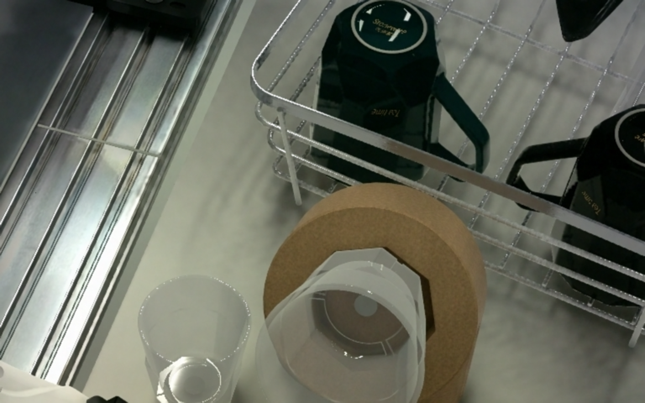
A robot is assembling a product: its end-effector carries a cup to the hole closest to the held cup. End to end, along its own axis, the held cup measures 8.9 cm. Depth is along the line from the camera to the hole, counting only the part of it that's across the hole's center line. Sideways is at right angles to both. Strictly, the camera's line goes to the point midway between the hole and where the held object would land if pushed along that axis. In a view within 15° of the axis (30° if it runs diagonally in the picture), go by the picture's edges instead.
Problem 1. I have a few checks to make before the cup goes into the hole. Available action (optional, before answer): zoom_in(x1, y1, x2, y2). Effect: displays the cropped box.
zoom_in(220, 153, 470, 403)
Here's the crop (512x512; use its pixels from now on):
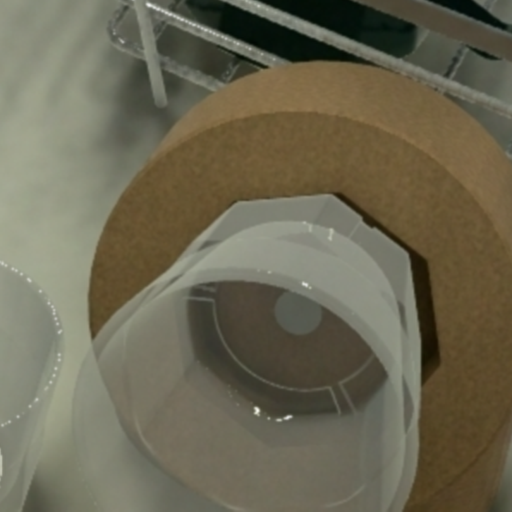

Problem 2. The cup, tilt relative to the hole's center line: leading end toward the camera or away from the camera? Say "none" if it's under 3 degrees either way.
none

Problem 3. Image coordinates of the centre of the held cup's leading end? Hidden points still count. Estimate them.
(300,307)

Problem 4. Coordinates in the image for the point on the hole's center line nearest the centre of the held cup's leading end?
(303,324)

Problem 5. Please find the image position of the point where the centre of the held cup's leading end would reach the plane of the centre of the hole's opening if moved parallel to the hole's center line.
(302,304)

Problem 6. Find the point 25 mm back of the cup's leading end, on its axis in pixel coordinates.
(285,340)

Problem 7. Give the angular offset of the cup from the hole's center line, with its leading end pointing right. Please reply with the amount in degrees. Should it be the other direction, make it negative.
-1.3

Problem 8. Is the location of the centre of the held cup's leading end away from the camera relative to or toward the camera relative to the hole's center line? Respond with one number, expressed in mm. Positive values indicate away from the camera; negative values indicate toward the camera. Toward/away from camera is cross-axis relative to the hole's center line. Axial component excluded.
-4

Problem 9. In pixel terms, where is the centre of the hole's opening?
(304,321)
